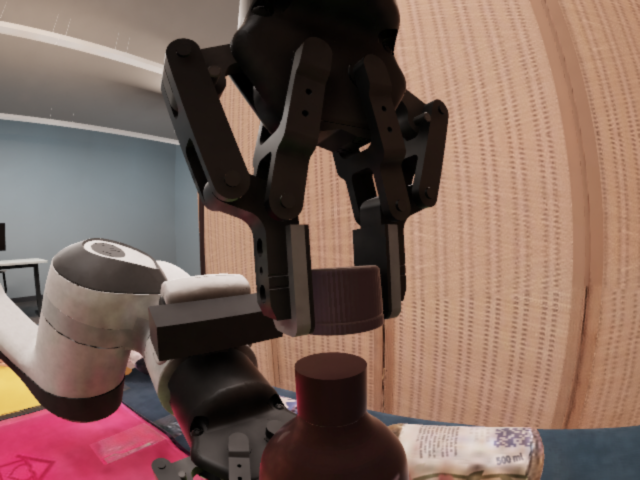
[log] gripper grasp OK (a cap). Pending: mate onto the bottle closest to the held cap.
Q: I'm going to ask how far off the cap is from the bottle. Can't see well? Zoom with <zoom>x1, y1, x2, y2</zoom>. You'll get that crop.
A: <zoom>260, 230, 430, 400</zoom>
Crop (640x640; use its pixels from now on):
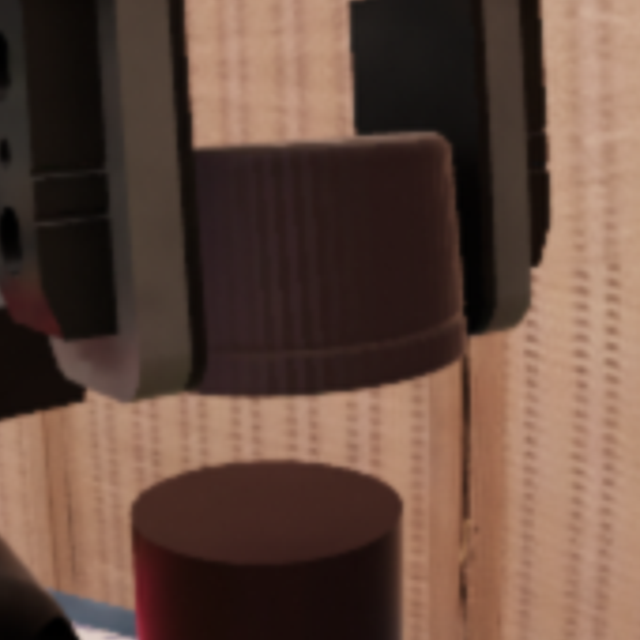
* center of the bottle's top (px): x=266, y=506
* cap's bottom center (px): x=305, y=365
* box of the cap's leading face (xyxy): [143, 335, 467, 403]
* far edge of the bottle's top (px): x=267, y=457
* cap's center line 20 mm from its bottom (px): x=292, y=170
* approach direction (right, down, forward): [0.03, 1.00, 0.03]
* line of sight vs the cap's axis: 78.6°
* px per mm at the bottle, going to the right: 9.8
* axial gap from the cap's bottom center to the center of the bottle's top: 14.2 mm
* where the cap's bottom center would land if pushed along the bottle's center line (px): x=306, y=493

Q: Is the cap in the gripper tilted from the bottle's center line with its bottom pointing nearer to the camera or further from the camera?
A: nearer

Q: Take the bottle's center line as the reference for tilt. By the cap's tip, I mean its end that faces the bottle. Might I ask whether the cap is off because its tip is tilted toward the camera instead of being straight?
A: Yes

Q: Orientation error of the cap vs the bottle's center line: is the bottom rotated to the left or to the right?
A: right

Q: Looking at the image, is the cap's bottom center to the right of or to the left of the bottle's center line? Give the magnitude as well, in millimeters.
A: right, 4.2 mm

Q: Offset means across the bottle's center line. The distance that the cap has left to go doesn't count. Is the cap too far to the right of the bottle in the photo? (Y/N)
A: Y

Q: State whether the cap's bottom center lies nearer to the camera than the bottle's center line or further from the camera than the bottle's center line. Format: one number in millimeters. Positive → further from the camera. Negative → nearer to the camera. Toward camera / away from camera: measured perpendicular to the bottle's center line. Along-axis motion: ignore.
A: +3.0

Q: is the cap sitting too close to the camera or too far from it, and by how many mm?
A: too far from the camera, 3.0 mm
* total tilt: 6.0°
